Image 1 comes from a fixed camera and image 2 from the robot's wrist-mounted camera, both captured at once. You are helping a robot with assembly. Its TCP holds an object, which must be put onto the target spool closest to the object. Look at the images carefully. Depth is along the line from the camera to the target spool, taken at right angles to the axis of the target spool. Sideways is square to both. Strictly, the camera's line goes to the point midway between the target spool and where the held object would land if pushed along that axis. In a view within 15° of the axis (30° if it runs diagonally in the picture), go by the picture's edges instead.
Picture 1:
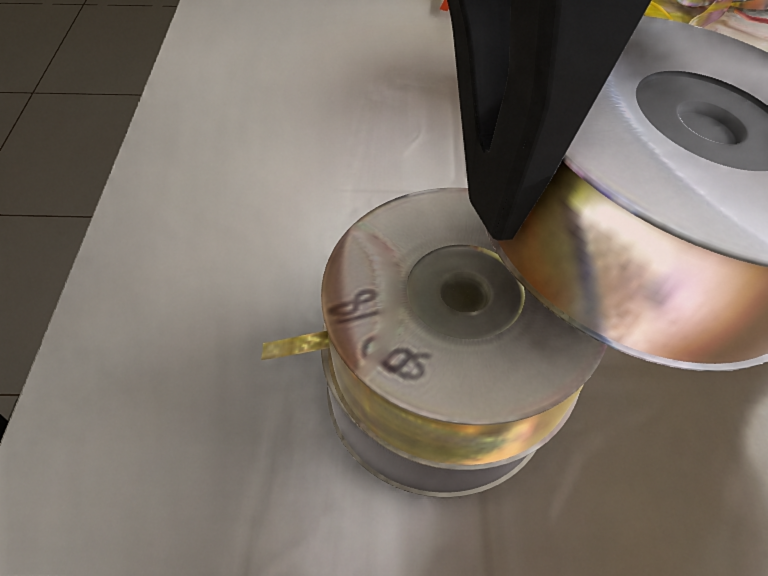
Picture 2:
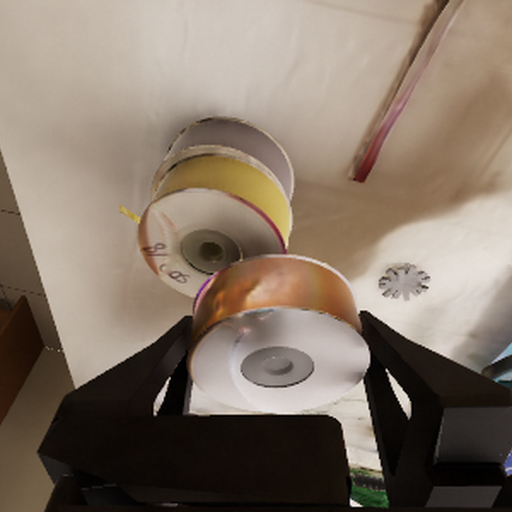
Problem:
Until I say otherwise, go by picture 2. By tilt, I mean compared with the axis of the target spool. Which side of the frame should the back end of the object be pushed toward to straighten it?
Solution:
Left
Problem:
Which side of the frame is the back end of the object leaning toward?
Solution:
Right
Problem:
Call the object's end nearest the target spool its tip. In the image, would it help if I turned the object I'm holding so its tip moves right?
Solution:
Yes
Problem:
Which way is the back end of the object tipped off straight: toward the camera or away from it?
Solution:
The back end is tipped toward the camera.
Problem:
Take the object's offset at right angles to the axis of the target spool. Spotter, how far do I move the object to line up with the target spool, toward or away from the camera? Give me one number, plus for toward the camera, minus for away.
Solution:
+2 mm
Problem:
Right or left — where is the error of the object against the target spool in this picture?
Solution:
Right
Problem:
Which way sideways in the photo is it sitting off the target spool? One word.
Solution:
right
